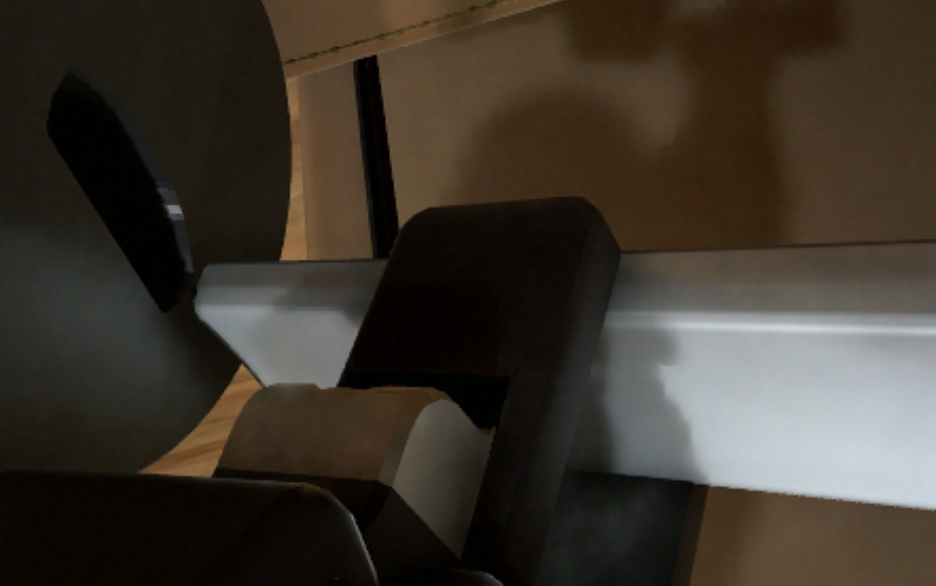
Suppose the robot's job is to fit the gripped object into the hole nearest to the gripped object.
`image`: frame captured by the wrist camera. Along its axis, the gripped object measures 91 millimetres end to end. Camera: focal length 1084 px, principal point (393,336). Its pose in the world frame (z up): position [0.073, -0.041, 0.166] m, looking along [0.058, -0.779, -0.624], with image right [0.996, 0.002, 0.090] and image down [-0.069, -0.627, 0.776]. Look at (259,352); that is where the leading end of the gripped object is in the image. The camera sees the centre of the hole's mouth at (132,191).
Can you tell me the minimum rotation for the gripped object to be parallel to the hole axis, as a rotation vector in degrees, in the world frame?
[6, 2, -12]

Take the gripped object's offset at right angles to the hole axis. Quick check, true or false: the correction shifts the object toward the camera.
True

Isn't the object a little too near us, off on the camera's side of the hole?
No

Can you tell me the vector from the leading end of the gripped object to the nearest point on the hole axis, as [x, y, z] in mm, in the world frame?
[-6.9, 27.8, -1.0]

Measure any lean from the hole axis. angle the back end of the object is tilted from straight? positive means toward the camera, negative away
+11°

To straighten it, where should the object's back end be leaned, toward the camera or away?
It should be leaned away from the camera.

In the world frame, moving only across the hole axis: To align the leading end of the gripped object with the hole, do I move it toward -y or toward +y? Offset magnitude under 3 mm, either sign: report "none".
+y

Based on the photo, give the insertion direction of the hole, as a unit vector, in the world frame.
[-0.85, -0.23, -0.47]

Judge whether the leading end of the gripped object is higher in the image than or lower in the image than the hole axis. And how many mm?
17 mm lower

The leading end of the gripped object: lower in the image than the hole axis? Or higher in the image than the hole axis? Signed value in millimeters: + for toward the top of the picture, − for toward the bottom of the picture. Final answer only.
-17

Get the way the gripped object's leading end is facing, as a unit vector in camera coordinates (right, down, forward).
[-0.81, -0.02, 0.58]

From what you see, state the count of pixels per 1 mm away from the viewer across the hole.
5.8

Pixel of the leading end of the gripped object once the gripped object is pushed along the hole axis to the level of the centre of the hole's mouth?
(223,345)

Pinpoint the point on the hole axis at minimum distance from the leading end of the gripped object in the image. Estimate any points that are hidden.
(173,196)
